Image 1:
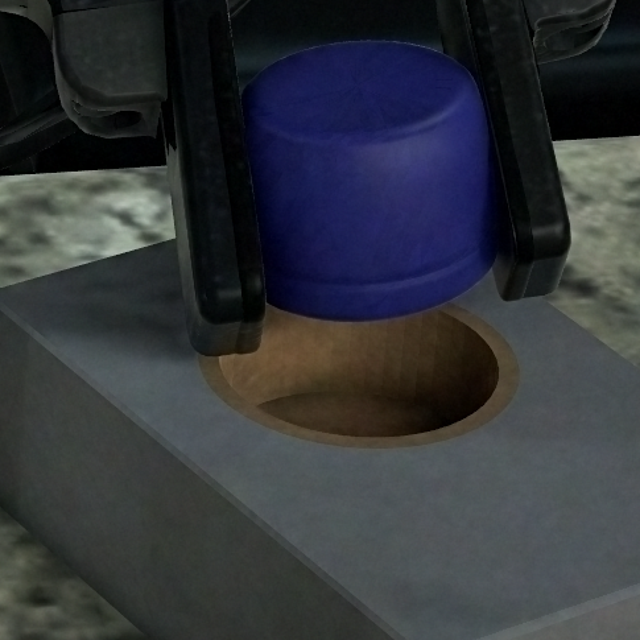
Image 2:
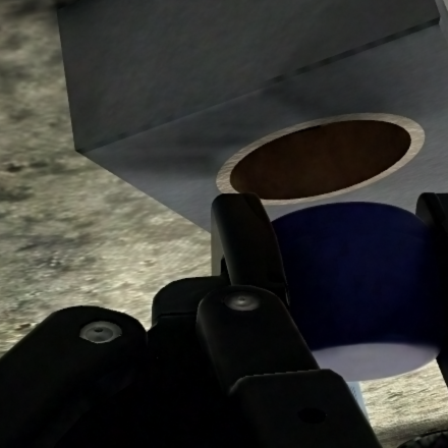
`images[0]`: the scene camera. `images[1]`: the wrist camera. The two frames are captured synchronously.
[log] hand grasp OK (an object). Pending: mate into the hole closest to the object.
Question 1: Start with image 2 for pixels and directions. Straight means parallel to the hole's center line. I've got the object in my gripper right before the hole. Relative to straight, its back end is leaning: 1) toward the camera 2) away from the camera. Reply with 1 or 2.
1
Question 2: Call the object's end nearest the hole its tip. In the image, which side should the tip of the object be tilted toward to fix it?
Left
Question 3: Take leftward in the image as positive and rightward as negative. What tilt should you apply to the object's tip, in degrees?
8°
